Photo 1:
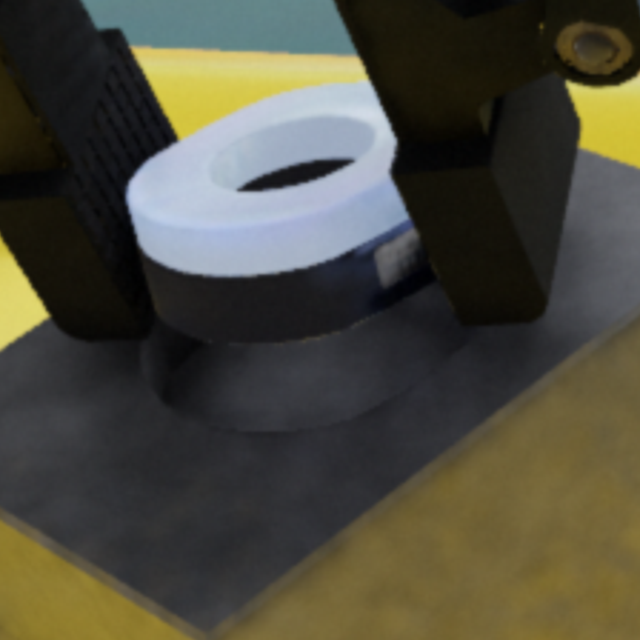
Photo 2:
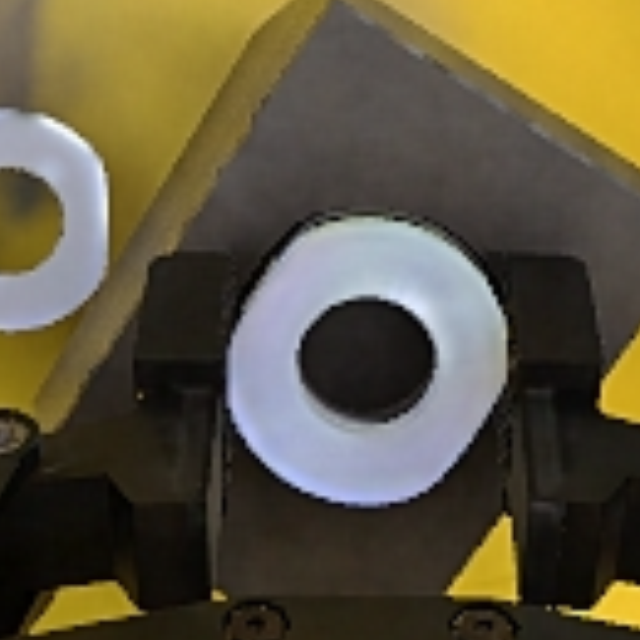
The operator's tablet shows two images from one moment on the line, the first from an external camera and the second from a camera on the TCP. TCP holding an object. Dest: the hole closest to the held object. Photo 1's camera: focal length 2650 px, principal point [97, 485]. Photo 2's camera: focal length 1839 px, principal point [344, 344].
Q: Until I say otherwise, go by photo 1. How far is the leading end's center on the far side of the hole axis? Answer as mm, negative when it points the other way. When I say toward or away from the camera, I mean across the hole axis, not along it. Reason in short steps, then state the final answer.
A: Photo 1: leading end at [318, 263], hole at [321, 313]
Photo 2: leading end at [365, 344], hole at [364, 351]
Let g be the gap along the axis, d the offset away from photo 1's camera, and s the offset to the right in photo 1
s ≈ 0.9 mm
In photo 1 it looks 4.0 mm out along the axis: 0.83 g + 0.55 d = 4.0
In photo 2 it looks -0.7 mm out along the axis: 0.36 g - 0.89 d - 0.3 s = -0.7
Solving: g = 3.5 mm, d = 1.9 mm
Final answer: 1.9
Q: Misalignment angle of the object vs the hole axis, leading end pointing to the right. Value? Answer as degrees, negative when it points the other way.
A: -2
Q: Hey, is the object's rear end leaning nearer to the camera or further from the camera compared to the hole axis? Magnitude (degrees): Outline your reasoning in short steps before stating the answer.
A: Leading end at [318, 263]
10 mm back along its center line: [290, 151]
If it were straight, that would be at [288, 160]
The difference has a component of 8.6 px further from the camera
At about 6.34 px/mm, that's 8.6 / 6.34 = 1.4 mm
Its rear end leans asin(1.4 / 10) = 8° that way, so its leading end points nearer to the camera
Final answer: further, 8°
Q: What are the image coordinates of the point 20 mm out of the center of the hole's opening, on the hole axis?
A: [261, 105]
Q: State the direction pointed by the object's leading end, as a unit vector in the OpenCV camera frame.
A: [0.26, 0.85, 0.47]
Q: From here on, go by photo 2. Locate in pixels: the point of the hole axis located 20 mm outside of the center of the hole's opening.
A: [372, 429]
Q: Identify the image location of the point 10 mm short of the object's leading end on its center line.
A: [367, 367]
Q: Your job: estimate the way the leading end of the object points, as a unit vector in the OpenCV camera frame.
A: [0.00, -0.22, 0.98]
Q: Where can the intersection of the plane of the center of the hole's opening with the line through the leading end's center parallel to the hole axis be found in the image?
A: [364, 332]
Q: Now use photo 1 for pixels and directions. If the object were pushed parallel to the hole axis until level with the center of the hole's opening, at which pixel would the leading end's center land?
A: [328, 298]
